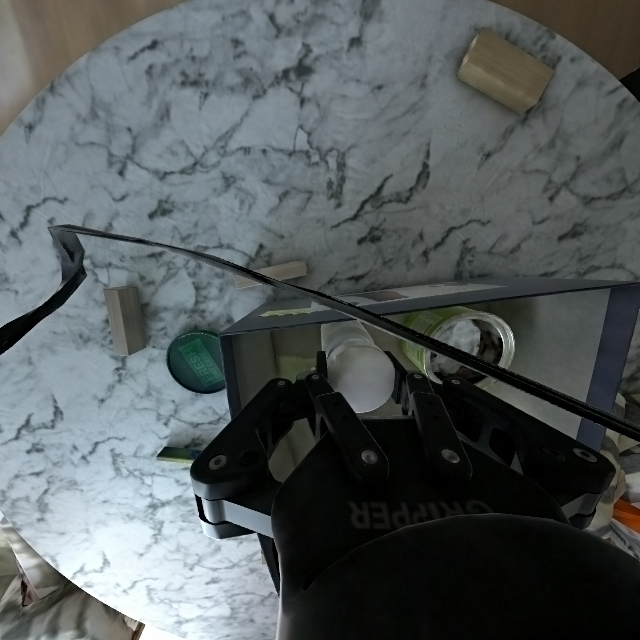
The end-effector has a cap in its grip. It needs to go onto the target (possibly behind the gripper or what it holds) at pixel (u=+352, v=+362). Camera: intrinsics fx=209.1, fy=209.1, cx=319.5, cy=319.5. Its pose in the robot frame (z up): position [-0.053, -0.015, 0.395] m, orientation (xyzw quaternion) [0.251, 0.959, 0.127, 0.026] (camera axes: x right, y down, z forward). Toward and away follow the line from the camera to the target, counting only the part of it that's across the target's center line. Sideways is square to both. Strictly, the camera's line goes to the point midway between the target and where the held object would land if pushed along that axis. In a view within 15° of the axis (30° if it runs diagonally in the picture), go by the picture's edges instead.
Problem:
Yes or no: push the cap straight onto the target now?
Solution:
No. Tilt the cap's rear end 3° to the left and 5° further from the camera, pivoting on its leading end. Then push it straight on.
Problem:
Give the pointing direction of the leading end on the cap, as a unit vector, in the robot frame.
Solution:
[0.06, 0.08, -1.00]
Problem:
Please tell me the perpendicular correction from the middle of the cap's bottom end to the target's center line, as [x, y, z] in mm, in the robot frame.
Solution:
[0.7, 0.2, 0.0]
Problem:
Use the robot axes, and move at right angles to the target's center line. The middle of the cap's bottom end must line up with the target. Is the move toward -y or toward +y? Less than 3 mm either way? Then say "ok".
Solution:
ok
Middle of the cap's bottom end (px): (356, 372)
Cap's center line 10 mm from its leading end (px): (360, 378)
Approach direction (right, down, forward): [-0.01, -0.26, 0.97]
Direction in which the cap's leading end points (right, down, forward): [-0.03, -0.16, 0.99]
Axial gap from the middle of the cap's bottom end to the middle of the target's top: 16.7 mm
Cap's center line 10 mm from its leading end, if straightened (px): (359, 379)
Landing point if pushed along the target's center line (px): (353, 361)
